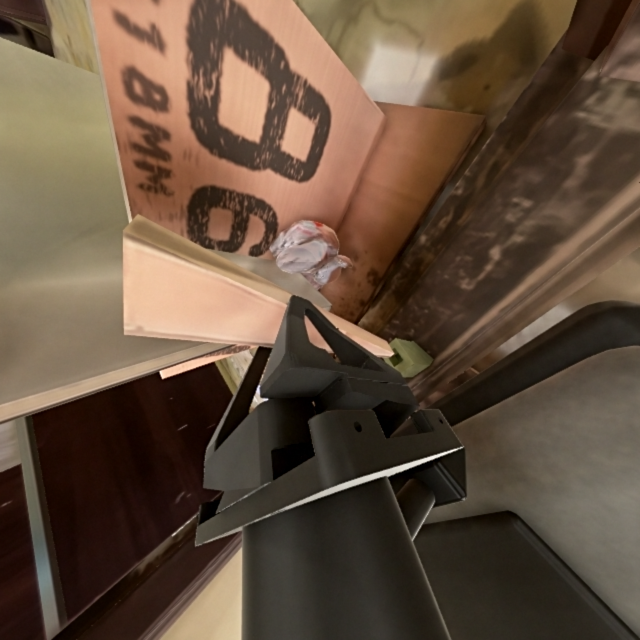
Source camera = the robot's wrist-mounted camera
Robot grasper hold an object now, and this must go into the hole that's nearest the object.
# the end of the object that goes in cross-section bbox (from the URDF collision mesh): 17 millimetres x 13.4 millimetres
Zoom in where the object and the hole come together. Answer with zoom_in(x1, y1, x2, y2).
zoom_in(340, 290, 440, 390)
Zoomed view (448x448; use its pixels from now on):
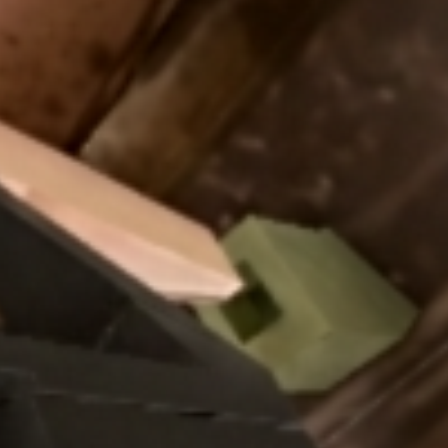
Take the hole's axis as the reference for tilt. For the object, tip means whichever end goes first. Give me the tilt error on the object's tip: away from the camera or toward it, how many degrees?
Toward the camera, 3°
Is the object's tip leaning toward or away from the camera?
It's leaning toward the camera.
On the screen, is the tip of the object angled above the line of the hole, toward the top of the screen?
No
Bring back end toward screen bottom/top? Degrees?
Toward screen bottom, 4°
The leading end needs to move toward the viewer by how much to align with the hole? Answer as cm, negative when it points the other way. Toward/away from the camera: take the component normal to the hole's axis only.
-0.07
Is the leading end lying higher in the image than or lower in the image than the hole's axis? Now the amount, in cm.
higher, 0.78 cm
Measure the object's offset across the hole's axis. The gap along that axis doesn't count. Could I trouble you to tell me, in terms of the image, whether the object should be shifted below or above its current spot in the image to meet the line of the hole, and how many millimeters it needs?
Below, 7.8 mm
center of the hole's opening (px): (244, 301)
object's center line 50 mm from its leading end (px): (81, 232)
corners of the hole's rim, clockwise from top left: (205, 289), (245, 257), (285, 314), (243, 346)
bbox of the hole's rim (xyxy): [205, 257, 285, 346]
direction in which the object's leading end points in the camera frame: [0.78, 0.24, 0.58]
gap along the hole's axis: 1.72 cm
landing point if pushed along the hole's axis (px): (248, 271)
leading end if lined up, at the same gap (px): (208, 297)
